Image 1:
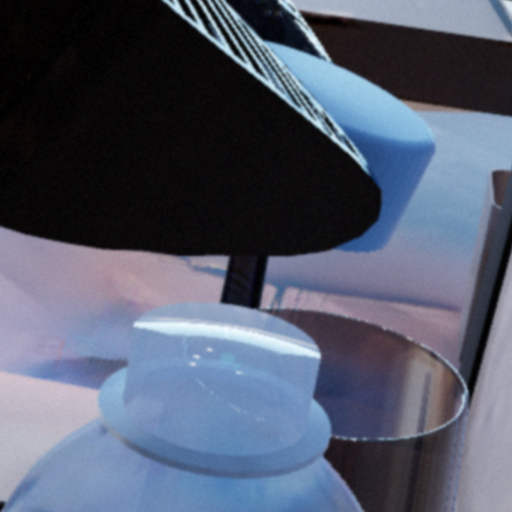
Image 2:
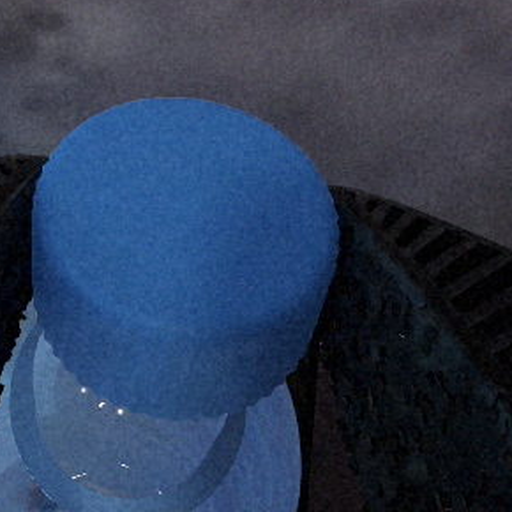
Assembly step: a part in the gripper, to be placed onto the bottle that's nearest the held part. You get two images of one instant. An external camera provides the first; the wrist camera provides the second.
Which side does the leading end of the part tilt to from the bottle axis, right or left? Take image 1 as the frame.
left
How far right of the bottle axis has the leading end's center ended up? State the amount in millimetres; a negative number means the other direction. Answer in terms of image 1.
3.1
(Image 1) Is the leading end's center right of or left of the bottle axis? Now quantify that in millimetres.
3.1 mm right
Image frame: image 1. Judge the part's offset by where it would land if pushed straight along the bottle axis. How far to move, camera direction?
2.4 mm away from the camera.
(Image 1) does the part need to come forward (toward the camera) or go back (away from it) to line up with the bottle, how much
back, 2.4 mm
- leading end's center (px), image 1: x=278, y=190
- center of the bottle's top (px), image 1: x=226, y=342
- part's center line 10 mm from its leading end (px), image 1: x=311, y=117
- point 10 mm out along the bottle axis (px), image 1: x=238, y=273
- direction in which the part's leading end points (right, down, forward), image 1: [-0.35, 0.81, 0.48]
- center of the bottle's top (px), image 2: x=133, y=369
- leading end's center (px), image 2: x=173, y=282
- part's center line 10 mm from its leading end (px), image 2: x=183, y=223
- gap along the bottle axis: 22.6 mm
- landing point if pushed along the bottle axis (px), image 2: x=156, y=349
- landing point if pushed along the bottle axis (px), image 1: x=248, y=353
